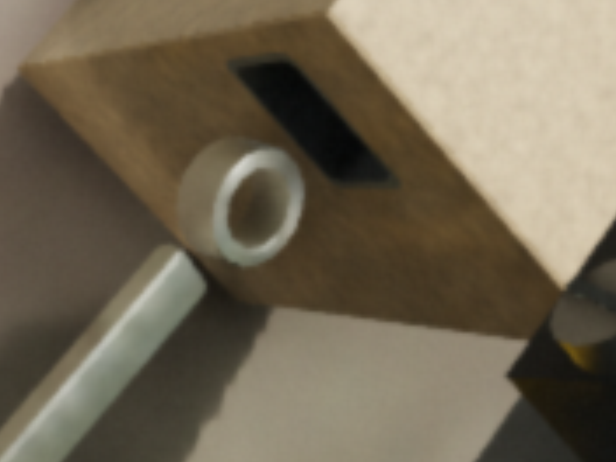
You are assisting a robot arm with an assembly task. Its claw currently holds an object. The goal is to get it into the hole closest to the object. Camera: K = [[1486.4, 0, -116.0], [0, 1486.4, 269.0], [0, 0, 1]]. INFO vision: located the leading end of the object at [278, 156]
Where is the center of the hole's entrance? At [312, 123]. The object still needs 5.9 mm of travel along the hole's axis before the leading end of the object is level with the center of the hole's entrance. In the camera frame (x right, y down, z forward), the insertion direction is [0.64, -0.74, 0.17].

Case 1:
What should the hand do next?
Turn the object 18 deg counterclockwise, as seen from its tail end. Then push it straight in.

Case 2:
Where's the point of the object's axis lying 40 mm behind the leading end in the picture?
[66, 403]

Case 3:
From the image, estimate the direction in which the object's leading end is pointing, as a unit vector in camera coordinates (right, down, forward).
[0.66, -0.73, 0.16]
